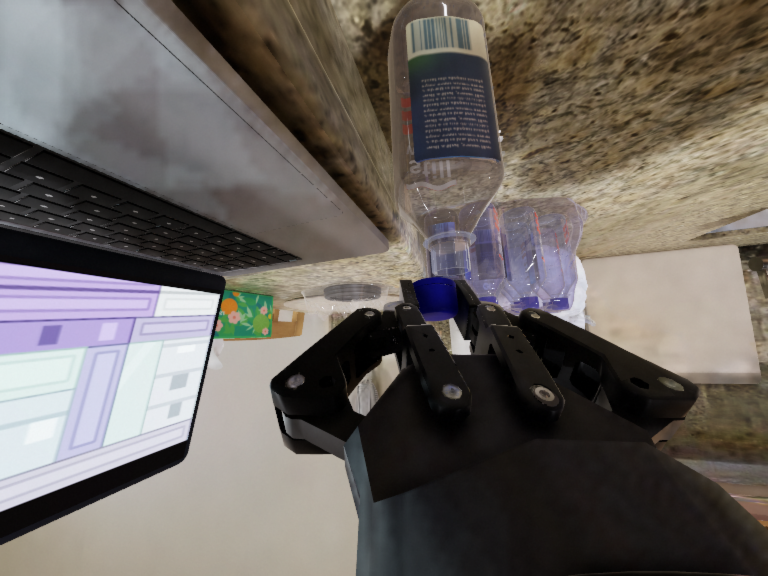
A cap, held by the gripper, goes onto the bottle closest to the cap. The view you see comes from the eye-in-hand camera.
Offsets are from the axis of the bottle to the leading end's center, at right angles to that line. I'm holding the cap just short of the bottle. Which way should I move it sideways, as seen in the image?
Right.
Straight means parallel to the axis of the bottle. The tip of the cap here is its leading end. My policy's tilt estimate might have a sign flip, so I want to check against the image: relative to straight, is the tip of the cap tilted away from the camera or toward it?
The tip is tilted away from the camera.
